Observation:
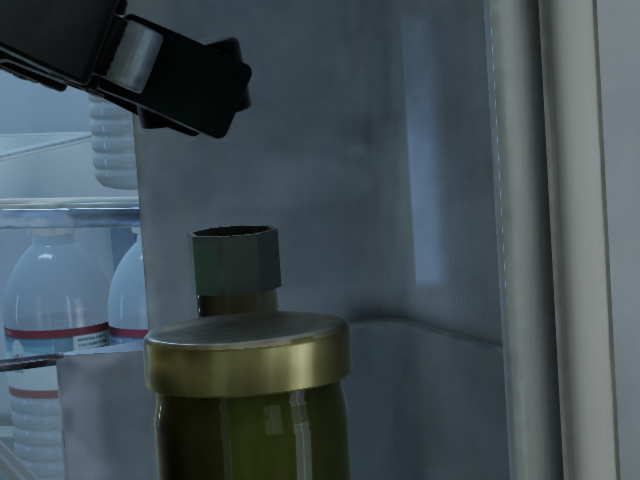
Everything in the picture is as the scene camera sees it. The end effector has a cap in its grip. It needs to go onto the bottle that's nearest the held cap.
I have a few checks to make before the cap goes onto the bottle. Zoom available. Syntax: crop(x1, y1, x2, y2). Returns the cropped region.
crop(50, 30, 330, 310)
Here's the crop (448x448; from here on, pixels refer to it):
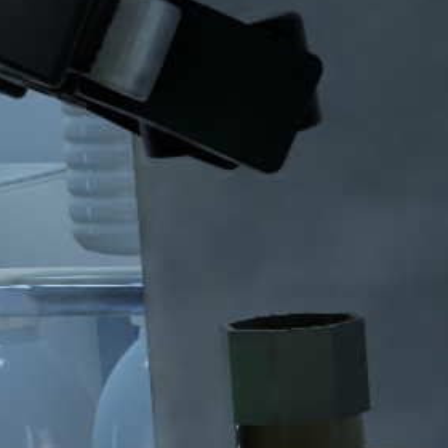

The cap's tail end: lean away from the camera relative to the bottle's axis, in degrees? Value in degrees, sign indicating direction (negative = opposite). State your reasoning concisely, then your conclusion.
If it were straight, the cap would be seen about 86° from end-on
It's seen about 85° from end-on
Its tail end leans 86 - 85 = 1° toward the camera, so its leading end points away from the camera
So: -1

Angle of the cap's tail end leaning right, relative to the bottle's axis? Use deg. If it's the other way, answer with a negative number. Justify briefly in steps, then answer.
Leading end at [234, 140]
10 mm back along its center line: [223, 83]
If it were straight, that would be at [230, 82]
The difference has a component of 7.4 px left
At about 5.84 px/mm, that's 7.4 / 5.84 = 1.3 mm
Its tail end leans asin(1.3 / 10) = 7° that way, so its leading end points right
So: -7

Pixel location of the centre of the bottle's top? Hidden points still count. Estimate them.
[291, 320]

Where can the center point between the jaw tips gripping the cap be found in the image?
[279, 116]

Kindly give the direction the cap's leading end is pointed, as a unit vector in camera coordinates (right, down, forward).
[0.18, 0.97, 0.14]

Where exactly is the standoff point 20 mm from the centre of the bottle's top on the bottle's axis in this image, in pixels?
[283, 205]

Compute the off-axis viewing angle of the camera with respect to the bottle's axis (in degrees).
84

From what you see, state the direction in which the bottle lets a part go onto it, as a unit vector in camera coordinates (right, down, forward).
[0.06, 0.99, 0.12]

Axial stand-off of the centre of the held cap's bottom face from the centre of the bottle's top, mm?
31.9 mm

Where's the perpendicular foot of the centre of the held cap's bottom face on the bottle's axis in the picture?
[279, 137]

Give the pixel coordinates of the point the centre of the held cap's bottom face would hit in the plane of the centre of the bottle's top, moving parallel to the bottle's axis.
[246, 324]
